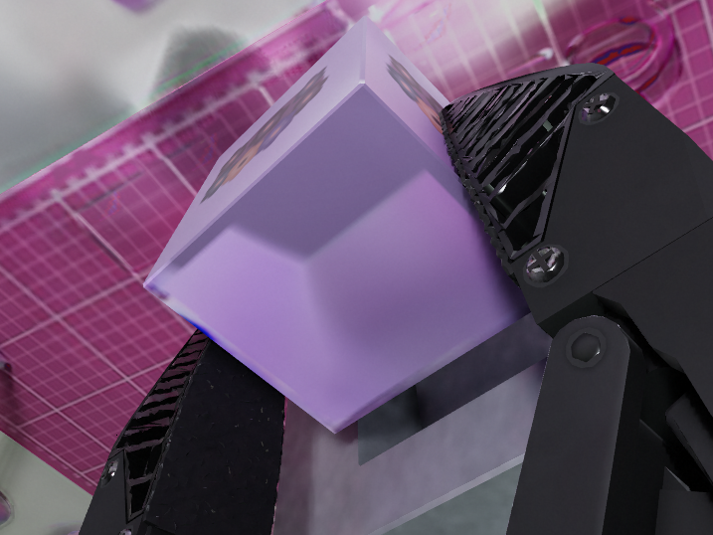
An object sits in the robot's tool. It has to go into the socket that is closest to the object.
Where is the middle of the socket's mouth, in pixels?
(448, 292)
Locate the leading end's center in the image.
(429, 279)
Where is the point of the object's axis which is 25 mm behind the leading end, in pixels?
(367, 223)
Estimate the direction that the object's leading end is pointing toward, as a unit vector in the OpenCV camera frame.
[0.70, 0.66, 0.28]
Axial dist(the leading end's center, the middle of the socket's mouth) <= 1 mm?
No
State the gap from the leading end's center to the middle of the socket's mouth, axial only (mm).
7
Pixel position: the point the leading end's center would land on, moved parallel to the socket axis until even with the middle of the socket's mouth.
(445, 293)
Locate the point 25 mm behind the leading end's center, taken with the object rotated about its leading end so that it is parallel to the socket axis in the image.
(367, 227)
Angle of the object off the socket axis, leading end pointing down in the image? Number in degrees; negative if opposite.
2
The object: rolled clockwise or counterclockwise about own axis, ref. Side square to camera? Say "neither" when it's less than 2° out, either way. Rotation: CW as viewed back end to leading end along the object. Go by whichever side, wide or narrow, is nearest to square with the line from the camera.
Clockwise
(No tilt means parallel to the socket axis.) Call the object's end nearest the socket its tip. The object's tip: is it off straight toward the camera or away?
Toward, by 4°.
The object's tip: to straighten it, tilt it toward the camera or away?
Away, by 4°.
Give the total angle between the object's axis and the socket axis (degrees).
4
